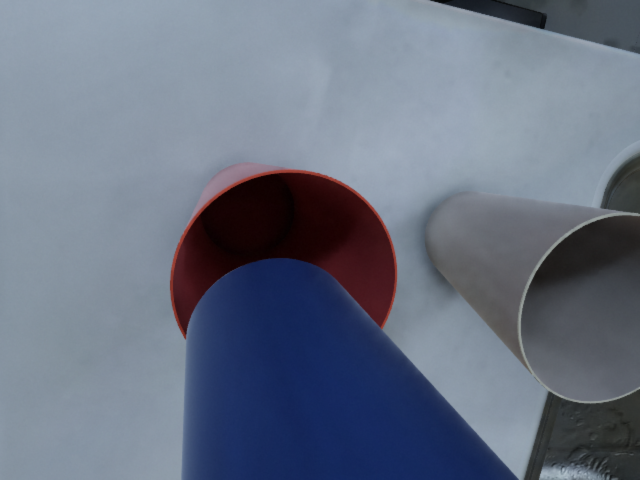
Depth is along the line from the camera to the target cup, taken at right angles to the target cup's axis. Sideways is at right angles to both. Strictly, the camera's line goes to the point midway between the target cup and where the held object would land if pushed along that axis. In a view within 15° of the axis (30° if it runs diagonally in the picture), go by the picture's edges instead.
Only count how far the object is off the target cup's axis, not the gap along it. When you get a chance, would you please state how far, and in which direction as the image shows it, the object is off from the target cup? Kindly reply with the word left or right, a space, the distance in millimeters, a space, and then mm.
left 13.0 mm
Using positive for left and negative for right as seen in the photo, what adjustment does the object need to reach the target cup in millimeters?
-13.0 mm
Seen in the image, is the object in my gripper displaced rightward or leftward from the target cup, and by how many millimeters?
Leftward, 13.0 mm
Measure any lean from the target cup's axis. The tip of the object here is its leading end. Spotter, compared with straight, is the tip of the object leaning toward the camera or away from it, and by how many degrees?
Toward the camera, 11°
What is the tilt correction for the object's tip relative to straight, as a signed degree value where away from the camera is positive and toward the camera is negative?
+11°
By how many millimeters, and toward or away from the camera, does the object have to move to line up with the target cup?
4.5 mm toward the camera.
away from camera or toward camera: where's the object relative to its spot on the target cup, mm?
away from camera, 4.5 mm
